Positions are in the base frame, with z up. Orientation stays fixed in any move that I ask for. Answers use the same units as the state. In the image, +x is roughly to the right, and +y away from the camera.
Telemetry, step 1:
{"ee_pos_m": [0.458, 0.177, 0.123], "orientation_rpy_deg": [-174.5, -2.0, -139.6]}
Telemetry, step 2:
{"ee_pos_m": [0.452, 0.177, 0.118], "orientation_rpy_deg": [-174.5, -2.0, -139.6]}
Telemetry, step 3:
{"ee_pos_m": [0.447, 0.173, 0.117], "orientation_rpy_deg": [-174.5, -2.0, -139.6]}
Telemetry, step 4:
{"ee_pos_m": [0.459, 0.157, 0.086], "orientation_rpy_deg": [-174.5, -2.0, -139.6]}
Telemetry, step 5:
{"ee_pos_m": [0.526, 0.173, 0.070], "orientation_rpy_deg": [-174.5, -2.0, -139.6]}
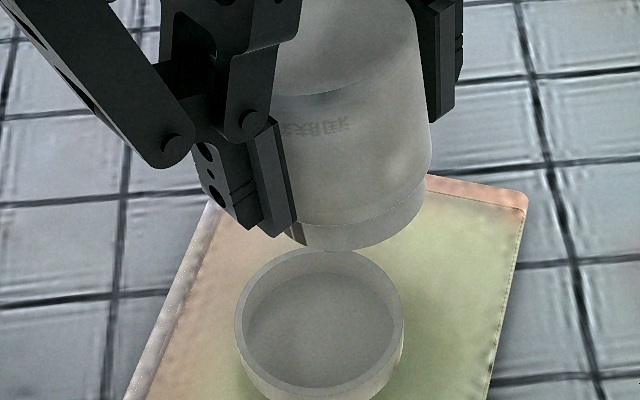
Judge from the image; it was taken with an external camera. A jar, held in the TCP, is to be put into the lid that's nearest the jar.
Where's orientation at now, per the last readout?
[-174.5, -2.0, -139.6]

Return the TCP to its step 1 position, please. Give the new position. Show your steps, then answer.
Now at [0.526, 0.173, 0.070]
Move by [-0.068, 0.004, 0.053]
x: 0.526 - 0.068 = 0.458
y: 0.173 + 0.004 = 0.177
z: 0.070 + 0.053 = 0.123
=> [0.458, 0.177, 0.123]

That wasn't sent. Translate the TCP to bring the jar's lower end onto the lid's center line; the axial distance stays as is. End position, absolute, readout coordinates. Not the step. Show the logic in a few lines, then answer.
Now at [0.526, 0.173, 0.070]
Move by [-0.010, -0.023, 0.000]
x: 0.526 - 0.010 = 0.516
y: 0.173 - 0.023 = 0.150
z: 0.070 + 0.000 = 0.070
=> [0.516, 0.150, 0.070]

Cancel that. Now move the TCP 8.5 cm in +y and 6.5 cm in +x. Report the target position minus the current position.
[0.065, 0.085, 0.000]
